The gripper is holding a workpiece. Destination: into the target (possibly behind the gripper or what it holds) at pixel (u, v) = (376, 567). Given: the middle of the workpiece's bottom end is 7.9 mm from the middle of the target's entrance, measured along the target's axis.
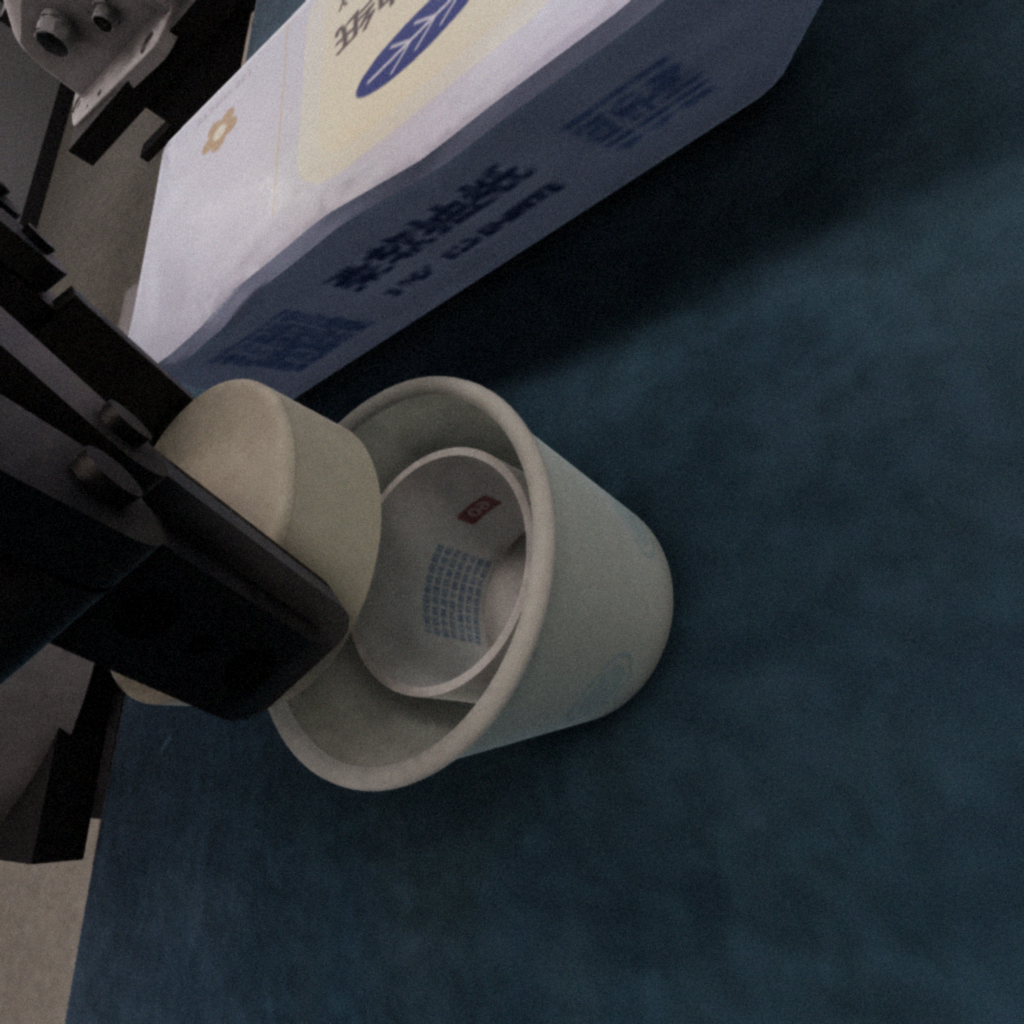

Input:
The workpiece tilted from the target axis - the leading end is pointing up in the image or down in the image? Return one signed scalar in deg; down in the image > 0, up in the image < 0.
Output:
+1
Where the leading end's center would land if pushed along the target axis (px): (317, 567)
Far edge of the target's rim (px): (274, 540)
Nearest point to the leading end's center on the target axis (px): (341, 557)
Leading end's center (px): (282, 558)

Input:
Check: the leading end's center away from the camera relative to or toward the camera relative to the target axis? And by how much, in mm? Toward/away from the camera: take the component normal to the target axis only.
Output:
Away, 17 mm
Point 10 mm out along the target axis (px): (330, 554)
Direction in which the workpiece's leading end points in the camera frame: [0.61, 0.28, 0.74]
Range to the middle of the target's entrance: 12.6 cm
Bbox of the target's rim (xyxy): [261, 388, 530, 769]

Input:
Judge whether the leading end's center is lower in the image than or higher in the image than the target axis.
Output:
Lower

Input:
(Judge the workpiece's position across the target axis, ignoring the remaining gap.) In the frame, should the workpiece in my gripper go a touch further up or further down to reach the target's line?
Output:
up

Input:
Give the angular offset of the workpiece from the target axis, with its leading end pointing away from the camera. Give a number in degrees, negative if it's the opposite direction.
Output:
0
